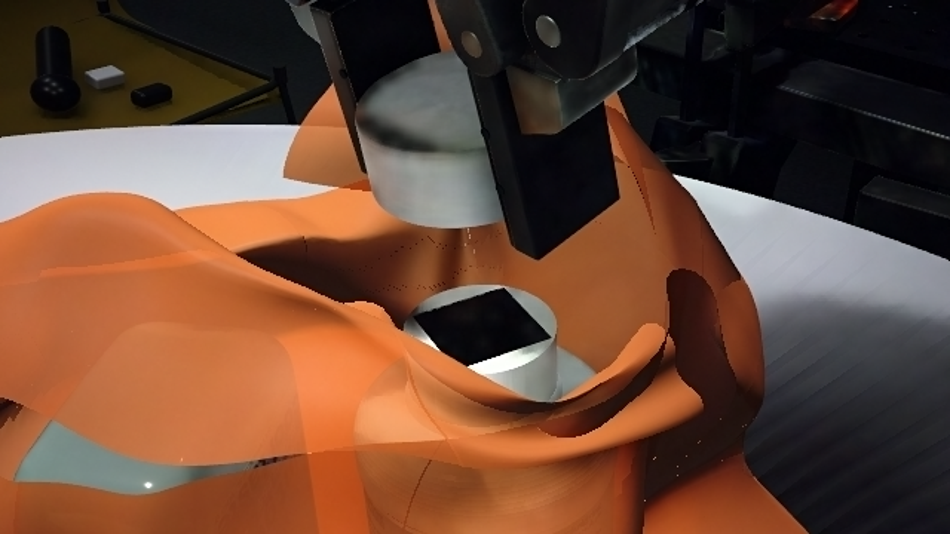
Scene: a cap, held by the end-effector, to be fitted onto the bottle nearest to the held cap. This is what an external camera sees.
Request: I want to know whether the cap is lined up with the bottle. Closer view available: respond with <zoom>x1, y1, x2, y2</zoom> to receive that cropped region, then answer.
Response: <zoom>210, 0, 710, 500</zoom>
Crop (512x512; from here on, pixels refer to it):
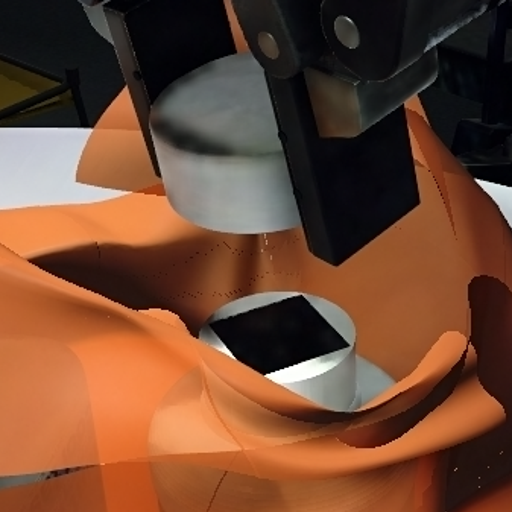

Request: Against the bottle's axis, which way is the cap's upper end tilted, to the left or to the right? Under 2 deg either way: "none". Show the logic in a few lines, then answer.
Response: Leading end at (270, 171)
10 mm back along its center line: (262, 123)
If it were straight, that would be at (268, 121)
The difference has a component of 5.9 px to the left
At about 5.61 px/mm, that's 5.9 / 5.61 = 1.1 mm
Its upper end leans asin(1.1 / 10) = 6° that way, so its leading end points to the right
So: Left

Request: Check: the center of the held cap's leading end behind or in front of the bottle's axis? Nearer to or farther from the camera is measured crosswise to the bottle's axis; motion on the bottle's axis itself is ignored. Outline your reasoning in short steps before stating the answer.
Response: Leading end at (270, 171), bottle at (276, 334)
Gap along the axis ≈ 33.8 mm
Pushed straight on, it lands at (279, 322)
Its miss has a component of 11.9 px away from the viewer
Scale that way ≈ 2.93 px/mm
Offset = 11.9 / 2.93 = 4.1 mm
So: Behind

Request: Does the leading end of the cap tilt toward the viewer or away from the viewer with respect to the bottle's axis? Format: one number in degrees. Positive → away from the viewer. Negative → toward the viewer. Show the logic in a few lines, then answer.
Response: If it were straight, the cap would be seen about 63° from end-on
It's seen about 59° from end-on
Its upper end leans 63 - 59 = 4° toward the viewer, so its leading end points away from the viewer
So: 4
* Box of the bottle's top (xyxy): [198, 291, 355, 383]
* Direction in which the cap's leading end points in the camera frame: [0.15, 0.79, 0.59]
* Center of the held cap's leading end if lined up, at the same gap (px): (267, 182)
